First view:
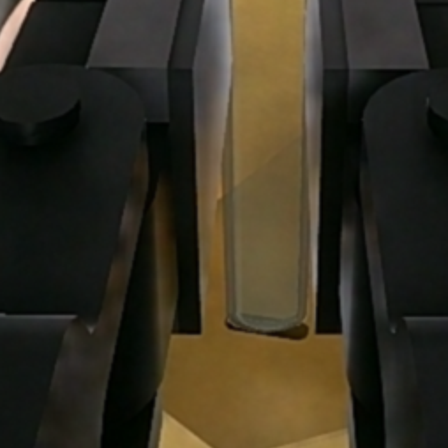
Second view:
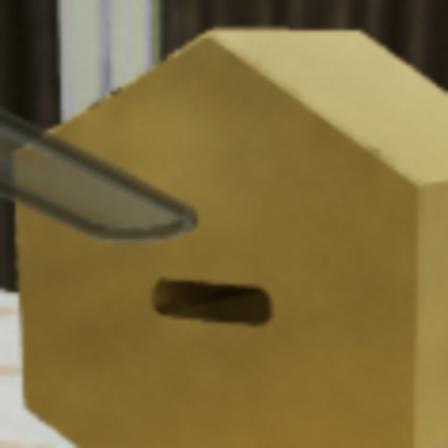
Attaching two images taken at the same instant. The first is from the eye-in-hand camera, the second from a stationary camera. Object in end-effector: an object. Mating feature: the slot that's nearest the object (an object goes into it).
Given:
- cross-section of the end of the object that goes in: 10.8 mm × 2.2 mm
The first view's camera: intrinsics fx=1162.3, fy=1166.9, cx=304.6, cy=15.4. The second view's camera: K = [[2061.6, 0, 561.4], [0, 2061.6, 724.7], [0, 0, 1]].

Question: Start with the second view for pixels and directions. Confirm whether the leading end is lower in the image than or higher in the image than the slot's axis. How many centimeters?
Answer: 0.69 cm higher
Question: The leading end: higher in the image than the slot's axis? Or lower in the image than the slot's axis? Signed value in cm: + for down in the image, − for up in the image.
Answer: -0.69
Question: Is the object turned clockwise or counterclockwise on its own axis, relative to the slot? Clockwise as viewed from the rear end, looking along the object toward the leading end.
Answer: counterclockwise
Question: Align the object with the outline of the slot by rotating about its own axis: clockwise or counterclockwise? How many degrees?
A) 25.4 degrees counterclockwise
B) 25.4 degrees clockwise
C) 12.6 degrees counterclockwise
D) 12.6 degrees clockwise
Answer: D
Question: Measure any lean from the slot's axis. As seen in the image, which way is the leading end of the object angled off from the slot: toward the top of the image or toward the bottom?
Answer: bottom
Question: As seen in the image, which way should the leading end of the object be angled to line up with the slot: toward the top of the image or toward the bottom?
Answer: top
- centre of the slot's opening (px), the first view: (266, 325)
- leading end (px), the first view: (266, 328)
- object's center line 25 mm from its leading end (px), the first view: (267, 232)
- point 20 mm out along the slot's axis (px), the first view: (268, 218)
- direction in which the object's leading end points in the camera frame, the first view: [-0.03, 0.66, 0.75]
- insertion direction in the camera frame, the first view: [-0.03, 0.86, 0.51]
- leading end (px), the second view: (163, 233)
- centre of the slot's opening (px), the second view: (211, 302)
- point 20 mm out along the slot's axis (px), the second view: (102, 330)
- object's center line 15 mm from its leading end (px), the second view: (71, 191)
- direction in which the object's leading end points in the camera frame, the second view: [0.33, 0.00, 0.95]
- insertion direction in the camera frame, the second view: [0.31, -0.30, 0.90]
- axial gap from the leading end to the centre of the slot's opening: 0.65 cm
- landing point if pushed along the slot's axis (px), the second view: (197, 227)
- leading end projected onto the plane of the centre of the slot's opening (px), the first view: (266, 362)
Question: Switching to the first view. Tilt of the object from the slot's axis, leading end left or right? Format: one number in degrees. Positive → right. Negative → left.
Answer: 0.5
